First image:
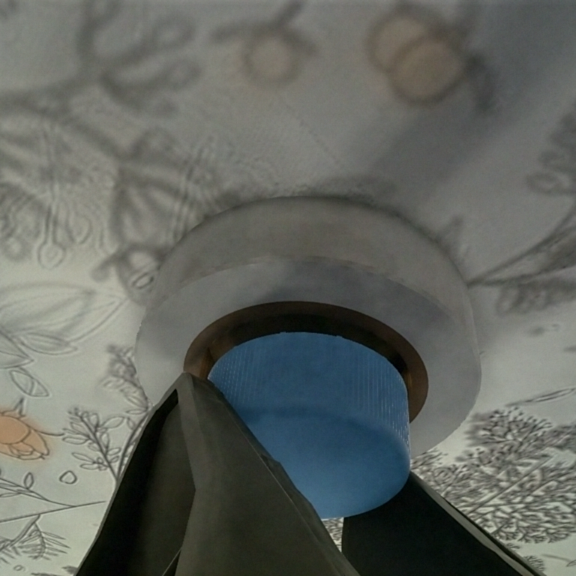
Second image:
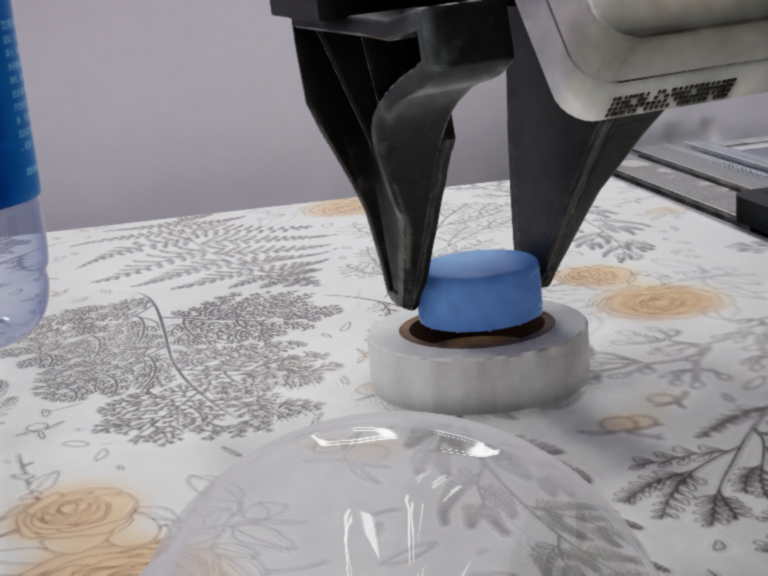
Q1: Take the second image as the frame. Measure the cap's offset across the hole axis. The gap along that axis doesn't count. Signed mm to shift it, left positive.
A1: 1.3 mm

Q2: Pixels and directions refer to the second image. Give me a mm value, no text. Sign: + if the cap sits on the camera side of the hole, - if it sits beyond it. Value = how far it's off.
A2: 1.5
